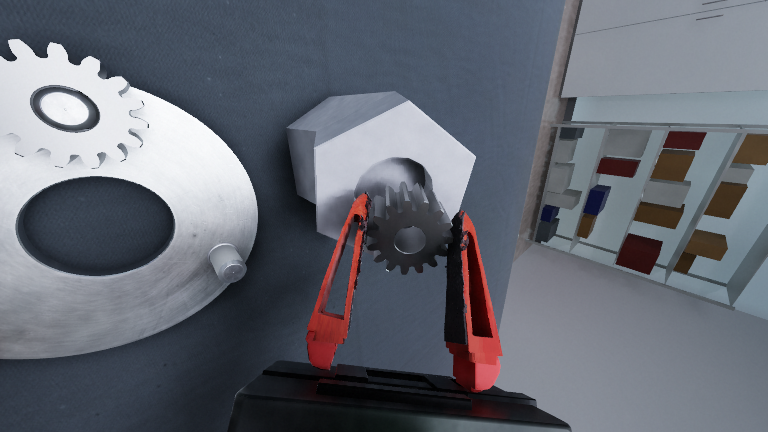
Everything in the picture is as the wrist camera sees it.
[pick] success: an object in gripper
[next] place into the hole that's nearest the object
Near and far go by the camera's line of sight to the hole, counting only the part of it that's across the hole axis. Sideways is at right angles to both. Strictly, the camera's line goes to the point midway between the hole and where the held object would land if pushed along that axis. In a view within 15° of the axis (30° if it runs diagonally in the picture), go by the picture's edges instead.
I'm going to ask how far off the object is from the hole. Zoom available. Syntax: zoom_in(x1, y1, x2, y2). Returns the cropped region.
zoom_in(320, 140, 470, 290)
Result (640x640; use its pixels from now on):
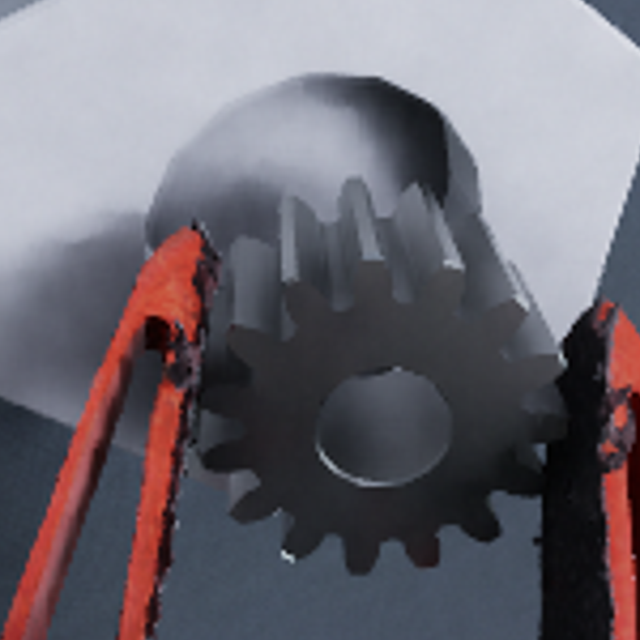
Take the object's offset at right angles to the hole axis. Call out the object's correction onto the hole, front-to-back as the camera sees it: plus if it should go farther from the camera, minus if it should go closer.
-12.7 mm
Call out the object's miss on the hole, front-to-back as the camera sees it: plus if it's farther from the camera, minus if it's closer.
+12.7 mm
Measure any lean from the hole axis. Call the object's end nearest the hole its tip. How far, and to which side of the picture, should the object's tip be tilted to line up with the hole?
6.3° to the left
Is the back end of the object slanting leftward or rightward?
It slants leftward.
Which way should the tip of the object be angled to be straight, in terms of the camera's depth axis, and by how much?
Toward the camera, 10.5°
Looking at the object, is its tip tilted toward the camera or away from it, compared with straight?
away
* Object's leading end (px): (364, 327)
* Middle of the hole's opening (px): (317, 238)
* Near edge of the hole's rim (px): (251, 90)
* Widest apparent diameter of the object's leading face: 318 px
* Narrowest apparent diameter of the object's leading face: 280 px
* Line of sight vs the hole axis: 31.7°
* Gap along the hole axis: 4.9 mm
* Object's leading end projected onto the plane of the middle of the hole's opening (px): (355, 307)
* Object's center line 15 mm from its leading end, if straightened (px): (395, 394)
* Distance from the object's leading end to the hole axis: 12.7 mm
